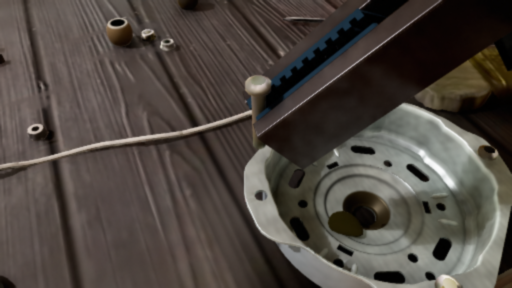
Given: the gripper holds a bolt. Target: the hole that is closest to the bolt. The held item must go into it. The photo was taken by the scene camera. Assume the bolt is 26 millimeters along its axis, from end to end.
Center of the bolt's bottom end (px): [259, 145]
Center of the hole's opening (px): [261, 195]
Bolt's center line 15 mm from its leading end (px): [258, 110]
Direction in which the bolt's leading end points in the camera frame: [0.02, 0.68, 0.73]
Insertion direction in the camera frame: [-0.03, 0.69, 0.72]
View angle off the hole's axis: 37°
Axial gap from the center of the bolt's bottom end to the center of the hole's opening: 22.2 mm
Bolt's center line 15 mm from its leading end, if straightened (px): [261, 110]
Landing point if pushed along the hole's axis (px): [257, 188]
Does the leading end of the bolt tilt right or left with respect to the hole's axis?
Right
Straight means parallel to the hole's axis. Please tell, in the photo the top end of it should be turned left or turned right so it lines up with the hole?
right
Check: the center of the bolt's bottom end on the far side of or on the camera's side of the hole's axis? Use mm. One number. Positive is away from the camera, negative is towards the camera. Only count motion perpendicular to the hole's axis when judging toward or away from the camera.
+2.8
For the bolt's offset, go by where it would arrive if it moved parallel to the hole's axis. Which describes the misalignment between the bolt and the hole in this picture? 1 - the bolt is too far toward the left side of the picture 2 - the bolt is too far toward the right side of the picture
1
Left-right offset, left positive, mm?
1.5 mm
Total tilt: 3°
